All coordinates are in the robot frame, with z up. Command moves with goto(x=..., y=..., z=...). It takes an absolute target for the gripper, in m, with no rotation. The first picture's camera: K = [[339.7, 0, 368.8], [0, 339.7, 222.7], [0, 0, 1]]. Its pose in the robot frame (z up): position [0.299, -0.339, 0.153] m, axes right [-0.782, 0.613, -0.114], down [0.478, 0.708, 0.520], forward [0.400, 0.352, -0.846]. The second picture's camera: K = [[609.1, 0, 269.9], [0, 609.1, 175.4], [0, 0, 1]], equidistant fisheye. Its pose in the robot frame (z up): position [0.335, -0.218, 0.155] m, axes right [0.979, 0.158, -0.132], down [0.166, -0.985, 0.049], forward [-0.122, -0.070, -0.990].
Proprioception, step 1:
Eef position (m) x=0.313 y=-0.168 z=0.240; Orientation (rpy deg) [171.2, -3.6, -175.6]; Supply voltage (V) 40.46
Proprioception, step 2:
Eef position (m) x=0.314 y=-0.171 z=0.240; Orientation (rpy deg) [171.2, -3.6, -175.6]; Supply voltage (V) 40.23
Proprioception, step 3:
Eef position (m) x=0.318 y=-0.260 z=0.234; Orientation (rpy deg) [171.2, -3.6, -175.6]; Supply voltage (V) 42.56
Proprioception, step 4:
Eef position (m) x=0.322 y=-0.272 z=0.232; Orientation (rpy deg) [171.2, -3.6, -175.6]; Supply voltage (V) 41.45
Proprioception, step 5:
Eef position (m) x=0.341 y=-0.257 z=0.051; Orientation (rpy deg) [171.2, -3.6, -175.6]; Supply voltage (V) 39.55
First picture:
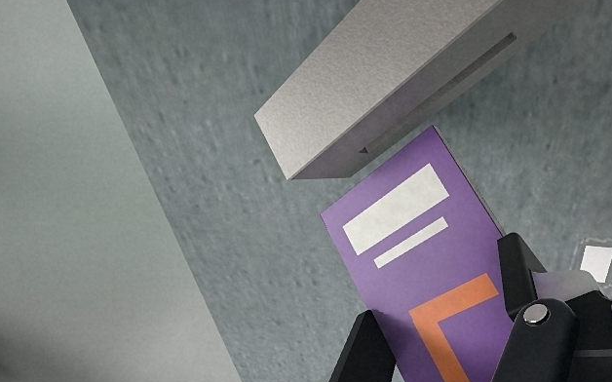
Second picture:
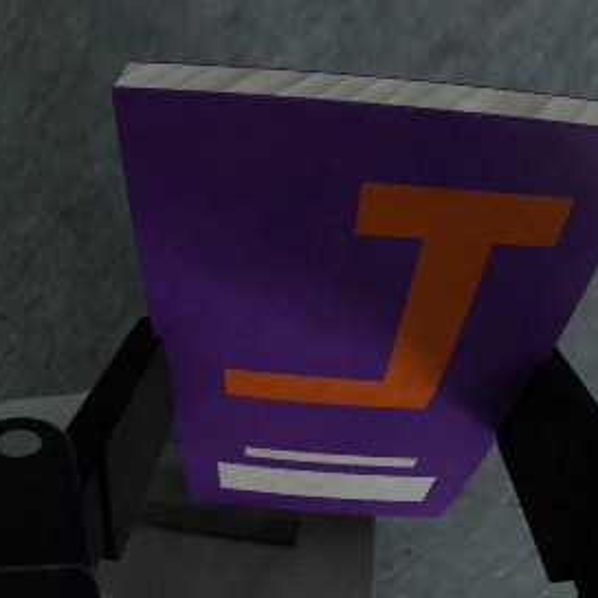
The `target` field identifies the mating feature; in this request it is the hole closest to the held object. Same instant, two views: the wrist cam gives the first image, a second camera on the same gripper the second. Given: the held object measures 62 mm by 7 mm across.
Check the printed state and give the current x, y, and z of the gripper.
x=0.341 y=-0.257 z=0.051
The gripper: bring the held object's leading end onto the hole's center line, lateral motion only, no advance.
goto(x=0.307, y=-0.262, z=0.060)
